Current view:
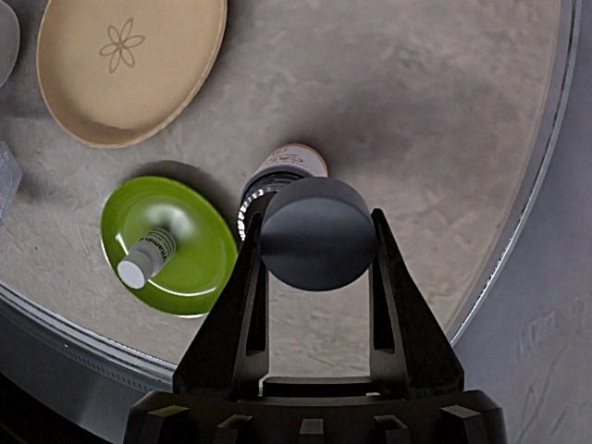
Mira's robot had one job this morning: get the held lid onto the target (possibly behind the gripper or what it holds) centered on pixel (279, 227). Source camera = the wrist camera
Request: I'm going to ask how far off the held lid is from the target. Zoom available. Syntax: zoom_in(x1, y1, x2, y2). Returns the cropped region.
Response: zoom_in(190, 110, 430, 350)
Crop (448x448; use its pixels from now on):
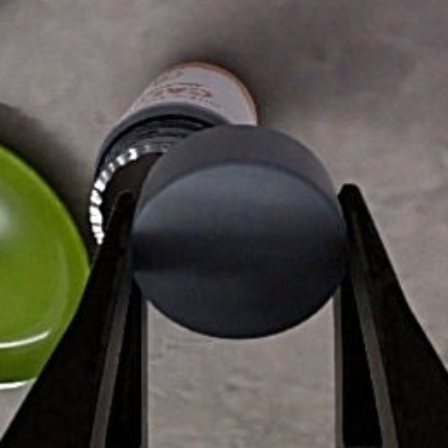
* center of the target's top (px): (166, 218)
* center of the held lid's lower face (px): (238, 217)
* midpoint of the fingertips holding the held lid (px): (238, 199)
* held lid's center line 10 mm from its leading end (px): (238, 240)
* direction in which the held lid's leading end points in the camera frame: [0.06, -0.52, 0.85]
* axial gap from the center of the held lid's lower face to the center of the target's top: 5 mm
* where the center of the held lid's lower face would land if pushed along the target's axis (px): (238, 208)
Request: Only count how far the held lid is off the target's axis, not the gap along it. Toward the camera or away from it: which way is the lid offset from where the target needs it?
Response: Toward
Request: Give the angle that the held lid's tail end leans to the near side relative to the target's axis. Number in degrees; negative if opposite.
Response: -8
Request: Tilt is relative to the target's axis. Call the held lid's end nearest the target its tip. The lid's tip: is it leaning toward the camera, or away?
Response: toward
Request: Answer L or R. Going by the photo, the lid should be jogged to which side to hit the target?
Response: L
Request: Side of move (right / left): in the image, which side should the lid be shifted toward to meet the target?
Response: Left
